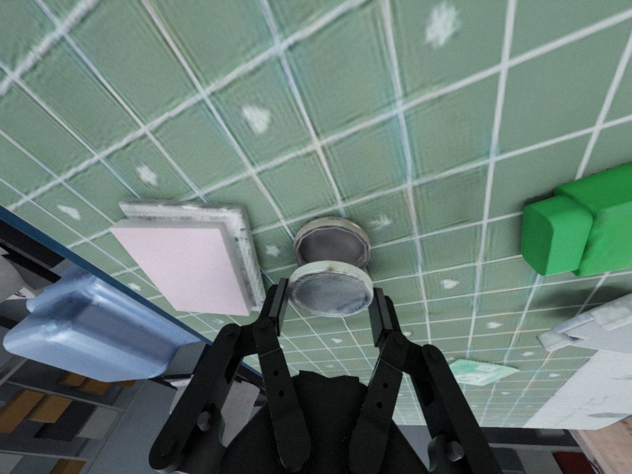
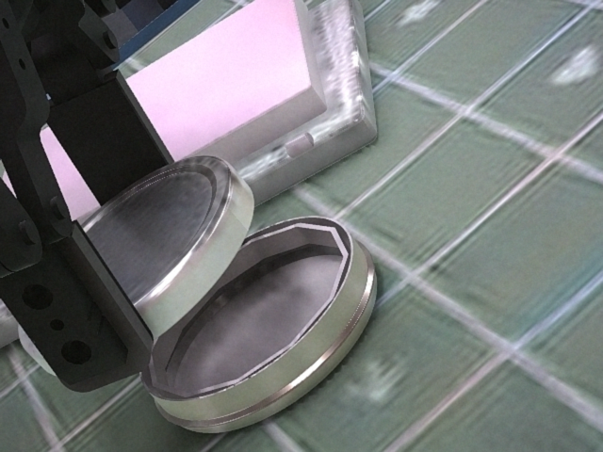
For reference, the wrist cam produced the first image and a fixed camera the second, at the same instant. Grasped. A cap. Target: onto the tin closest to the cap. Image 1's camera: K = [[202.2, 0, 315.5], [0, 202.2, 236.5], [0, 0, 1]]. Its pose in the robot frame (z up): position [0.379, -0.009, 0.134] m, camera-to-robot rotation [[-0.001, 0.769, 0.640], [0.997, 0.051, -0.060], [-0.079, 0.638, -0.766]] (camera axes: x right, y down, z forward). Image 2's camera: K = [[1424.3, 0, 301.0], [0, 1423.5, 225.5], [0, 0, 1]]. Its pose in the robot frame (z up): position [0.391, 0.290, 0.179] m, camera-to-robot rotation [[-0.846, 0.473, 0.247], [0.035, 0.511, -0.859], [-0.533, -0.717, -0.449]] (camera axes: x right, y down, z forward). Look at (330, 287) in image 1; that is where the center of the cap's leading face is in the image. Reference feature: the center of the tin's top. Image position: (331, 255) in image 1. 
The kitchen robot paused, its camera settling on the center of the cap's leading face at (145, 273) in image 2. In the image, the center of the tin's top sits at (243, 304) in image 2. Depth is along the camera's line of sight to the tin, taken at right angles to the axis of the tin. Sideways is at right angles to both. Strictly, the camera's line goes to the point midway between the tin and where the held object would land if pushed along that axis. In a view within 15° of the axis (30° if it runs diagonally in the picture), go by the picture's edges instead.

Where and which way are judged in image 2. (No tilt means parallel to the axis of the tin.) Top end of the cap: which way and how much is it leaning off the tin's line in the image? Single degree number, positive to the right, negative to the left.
-3°
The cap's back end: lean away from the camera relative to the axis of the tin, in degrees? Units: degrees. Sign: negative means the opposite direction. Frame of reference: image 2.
+1
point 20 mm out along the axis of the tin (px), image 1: (330, 274)
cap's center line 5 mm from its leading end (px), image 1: (329, 293)
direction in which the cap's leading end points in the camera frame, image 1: [0.08, -0.68, 0.73]
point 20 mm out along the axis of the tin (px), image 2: (198, 247)
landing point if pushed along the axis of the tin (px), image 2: (193, 332)
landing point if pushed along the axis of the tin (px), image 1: (330, 267)
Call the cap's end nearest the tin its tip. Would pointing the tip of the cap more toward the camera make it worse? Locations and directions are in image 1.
Yes
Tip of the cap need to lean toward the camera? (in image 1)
No
